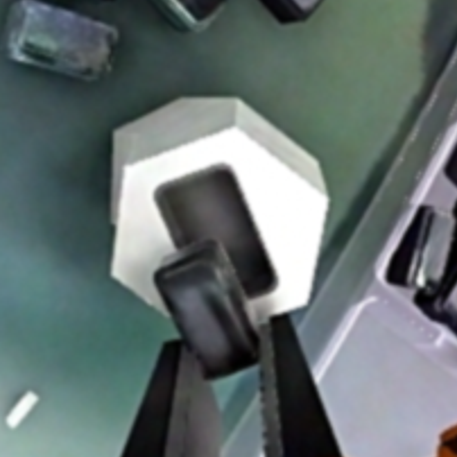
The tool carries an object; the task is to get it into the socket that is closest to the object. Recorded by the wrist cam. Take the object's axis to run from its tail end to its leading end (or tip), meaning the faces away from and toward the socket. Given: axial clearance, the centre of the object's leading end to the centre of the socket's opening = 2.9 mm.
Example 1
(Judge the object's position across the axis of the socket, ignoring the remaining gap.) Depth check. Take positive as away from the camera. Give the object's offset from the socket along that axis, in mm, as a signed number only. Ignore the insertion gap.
+13
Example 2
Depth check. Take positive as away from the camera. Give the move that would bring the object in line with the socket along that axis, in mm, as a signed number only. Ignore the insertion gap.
-13
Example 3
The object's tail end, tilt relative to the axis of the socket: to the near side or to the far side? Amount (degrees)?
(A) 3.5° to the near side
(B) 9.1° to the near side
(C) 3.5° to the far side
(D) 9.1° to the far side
B
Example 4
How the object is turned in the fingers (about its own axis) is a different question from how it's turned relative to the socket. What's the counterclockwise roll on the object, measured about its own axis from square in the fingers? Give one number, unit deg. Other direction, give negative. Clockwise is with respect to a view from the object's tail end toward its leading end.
9.1
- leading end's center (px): (212, 301)
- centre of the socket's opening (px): (217, 240)
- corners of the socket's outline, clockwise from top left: (154, 192), (228, 165), (278, 284), (206, 309)
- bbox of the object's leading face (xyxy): [155, 233, 268, 365]
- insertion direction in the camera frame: [0.02, -0.18, 0.98]
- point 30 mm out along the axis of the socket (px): (210, 303)
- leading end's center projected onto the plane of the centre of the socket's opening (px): (212, 295)
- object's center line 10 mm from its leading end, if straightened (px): (210, 323)
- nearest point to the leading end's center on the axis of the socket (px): (216, 245)
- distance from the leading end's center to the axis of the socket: 13 mm
